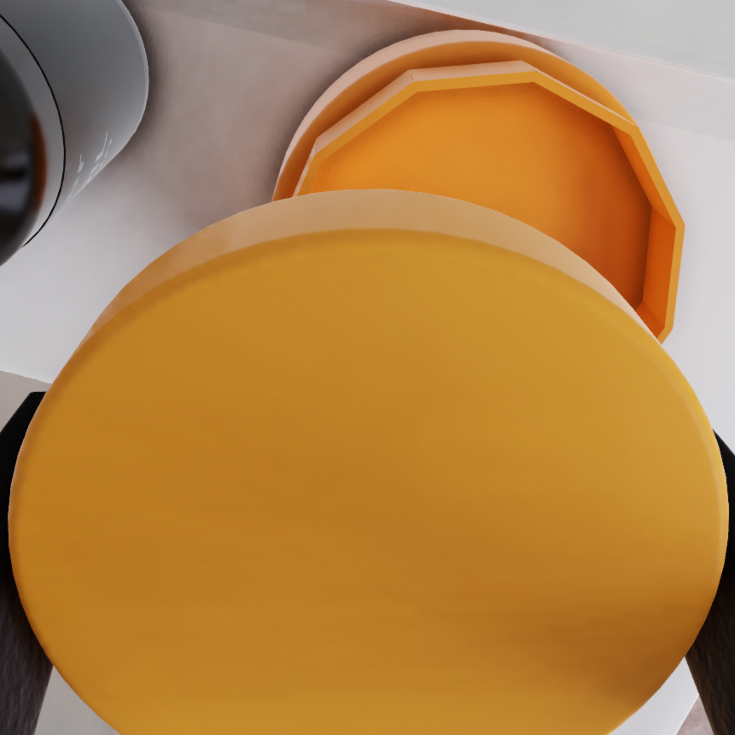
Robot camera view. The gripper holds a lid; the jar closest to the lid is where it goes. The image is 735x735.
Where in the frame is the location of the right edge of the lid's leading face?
(680, 441)
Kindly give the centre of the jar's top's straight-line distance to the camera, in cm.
14.1 cm
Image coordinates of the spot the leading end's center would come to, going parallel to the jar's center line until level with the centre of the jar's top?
(362, 345)
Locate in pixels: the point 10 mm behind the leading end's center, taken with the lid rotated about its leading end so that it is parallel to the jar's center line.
(372, 553)
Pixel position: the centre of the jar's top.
(477, 295)
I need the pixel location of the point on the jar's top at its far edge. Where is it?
(505, 466)
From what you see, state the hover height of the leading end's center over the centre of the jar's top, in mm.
46
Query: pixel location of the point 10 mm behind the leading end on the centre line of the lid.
(371, 552)
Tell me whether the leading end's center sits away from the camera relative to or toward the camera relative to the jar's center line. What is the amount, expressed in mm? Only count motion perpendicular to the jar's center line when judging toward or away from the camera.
4 mm away
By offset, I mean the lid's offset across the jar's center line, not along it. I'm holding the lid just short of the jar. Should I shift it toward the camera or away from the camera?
I should shift it toward the camera.
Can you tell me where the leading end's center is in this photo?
(369, 502)
